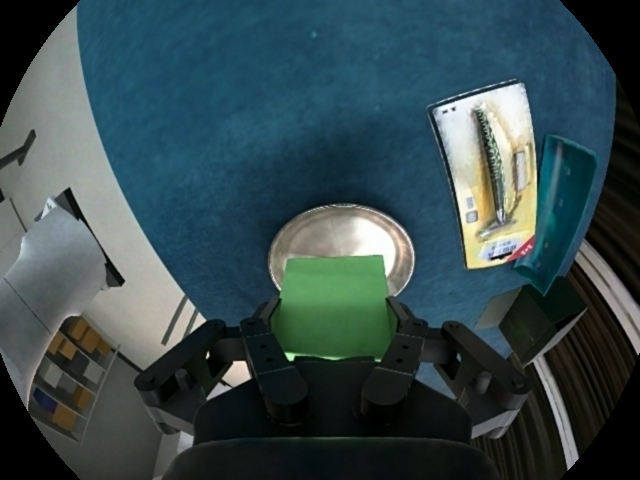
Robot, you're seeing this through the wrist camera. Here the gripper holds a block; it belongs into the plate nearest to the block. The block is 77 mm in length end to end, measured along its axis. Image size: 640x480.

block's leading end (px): [335, 283]
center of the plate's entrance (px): [341, 271]
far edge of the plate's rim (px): [342, 313]
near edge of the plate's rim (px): [339, 207]
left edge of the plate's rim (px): [272, 273]
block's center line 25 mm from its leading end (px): [336, 308]
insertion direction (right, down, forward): [0.03, -0.59, 0.81]
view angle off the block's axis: 50 degrees
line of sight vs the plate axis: 44 degrees
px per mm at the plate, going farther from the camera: 0.8
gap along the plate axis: 26.8 mm
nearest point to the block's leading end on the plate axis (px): [343, 292]
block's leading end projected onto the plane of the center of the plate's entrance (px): [334, 261]

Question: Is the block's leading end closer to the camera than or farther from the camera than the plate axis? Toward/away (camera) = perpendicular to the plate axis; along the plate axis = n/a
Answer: closer

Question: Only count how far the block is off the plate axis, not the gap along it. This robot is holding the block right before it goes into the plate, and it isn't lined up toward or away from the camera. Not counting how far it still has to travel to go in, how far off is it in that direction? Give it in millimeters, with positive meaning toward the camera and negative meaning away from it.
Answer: +12.6 mm

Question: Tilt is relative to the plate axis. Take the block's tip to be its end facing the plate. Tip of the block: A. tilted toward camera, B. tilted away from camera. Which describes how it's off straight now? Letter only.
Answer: A

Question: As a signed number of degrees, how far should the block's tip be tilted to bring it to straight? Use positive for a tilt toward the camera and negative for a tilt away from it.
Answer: -3°

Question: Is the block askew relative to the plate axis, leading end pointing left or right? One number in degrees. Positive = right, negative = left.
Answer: -1

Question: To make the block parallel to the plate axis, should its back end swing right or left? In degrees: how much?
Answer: 1 degree left
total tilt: 4 degrees
